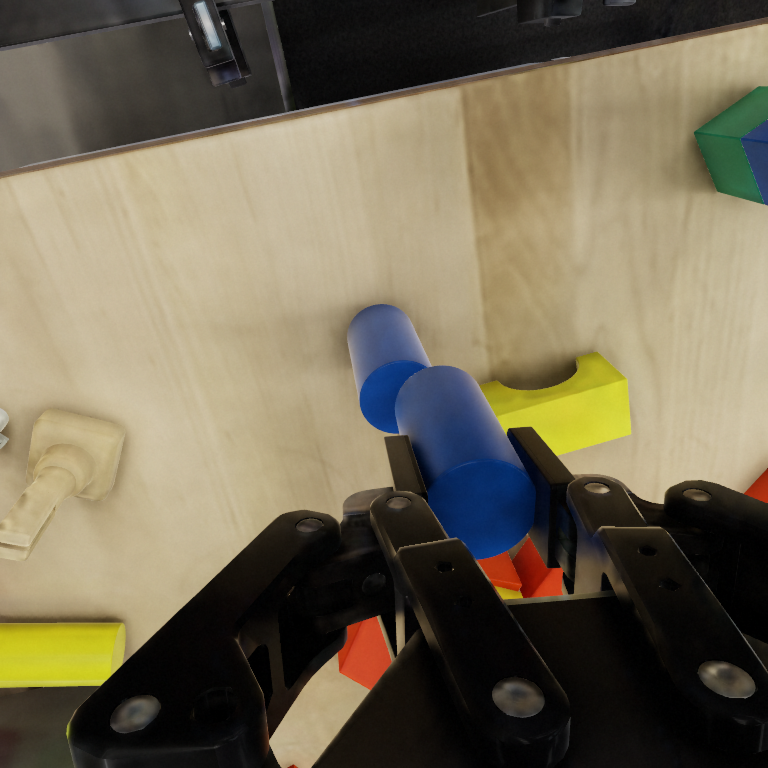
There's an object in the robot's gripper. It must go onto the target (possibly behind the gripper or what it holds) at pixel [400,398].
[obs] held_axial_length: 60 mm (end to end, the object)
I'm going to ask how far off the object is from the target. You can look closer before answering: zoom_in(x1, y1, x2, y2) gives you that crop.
zoom_in(290, 280, 600, 590)
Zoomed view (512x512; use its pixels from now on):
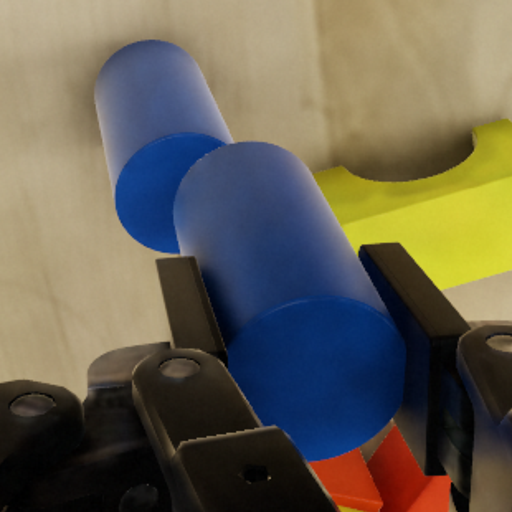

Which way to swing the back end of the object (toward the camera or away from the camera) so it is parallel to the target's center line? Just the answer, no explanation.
away

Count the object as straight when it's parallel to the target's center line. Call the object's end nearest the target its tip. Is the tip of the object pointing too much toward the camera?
No

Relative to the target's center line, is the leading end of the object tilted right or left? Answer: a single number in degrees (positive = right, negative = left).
1

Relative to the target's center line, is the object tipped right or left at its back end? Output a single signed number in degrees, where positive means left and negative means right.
1

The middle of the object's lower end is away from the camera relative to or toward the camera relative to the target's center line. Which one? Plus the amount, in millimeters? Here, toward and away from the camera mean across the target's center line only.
toward, 1 mm

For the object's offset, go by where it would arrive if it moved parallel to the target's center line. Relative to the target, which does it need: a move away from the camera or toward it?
away

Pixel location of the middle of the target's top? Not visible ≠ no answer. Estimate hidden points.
(183, 196)

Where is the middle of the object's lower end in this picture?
(245, 207)

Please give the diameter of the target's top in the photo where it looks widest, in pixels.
138 px

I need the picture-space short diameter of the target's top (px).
119 px

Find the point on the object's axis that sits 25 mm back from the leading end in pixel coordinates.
(269, 268)

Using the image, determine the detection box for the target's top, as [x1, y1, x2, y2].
[114, 134, 251, 255]

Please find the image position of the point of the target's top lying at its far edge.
(204, 251)

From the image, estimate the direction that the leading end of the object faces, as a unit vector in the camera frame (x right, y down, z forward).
[-0.08, -0.40, 0.91]

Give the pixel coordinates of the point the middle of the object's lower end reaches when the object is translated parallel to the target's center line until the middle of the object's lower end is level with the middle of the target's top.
(231, 175)

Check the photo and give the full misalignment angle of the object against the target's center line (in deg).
4°
